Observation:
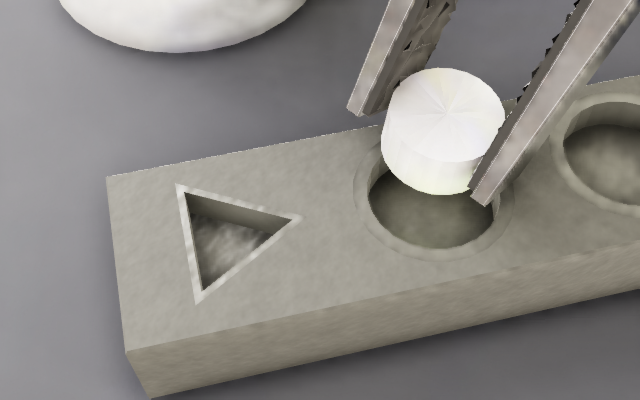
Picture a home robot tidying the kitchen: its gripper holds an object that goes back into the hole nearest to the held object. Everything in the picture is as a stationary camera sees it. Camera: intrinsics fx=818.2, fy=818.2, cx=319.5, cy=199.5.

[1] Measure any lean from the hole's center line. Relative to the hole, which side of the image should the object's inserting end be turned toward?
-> Right
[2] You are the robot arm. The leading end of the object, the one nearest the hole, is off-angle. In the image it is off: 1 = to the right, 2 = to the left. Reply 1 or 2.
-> 2
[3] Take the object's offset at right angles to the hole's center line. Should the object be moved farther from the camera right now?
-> No
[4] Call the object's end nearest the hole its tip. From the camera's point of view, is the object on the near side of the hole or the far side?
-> The far side.
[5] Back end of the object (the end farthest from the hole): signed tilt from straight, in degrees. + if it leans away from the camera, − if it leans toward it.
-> -2°
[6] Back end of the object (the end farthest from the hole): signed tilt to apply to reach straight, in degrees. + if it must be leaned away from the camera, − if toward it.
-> 2°
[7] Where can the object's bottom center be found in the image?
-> [435, 151]
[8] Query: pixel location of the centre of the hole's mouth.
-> [433, 191]
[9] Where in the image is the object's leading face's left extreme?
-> [382, 139]
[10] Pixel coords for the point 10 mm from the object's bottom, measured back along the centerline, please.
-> [442, 128]
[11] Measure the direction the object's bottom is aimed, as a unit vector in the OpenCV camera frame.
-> [-0.05, 0.51, 0.86]
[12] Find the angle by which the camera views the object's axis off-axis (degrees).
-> 35
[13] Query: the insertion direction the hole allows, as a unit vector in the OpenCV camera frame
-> [0.01, 0.54, 0.84]
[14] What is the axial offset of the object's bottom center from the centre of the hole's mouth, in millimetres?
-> 2.0
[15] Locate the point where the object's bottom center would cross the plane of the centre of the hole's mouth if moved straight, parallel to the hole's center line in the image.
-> [434, 156]
